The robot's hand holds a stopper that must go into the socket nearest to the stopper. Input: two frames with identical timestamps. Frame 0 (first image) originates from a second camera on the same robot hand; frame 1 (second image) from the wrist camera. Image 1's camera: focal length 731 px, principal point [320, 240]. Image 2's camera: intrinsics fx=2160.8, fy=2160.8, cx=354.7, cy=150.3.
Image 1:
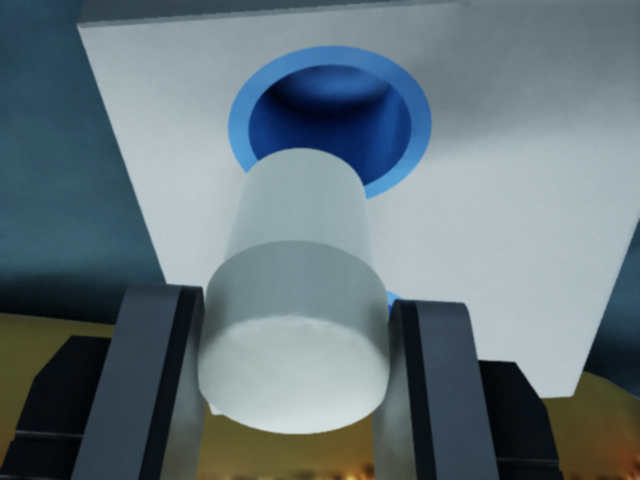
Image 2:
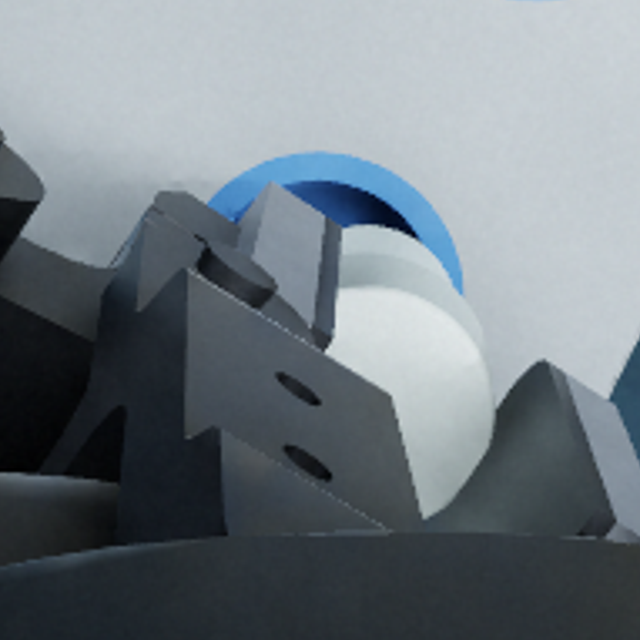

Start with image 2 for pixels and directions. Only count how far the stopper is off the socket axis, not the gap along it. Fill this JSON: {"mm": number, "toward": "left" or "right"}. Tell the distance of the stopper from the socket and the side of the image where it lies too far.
{"mm": 4.7, "toward": "right"}
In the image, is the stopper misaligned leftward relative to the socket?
No
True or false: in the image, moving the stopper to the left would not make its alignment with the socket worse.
True
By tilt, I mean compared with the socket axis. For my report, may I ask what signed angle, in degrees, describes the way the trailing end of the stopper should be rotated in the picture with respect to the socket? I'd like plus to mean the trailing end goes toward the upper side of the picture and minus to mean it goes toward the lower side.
+4°
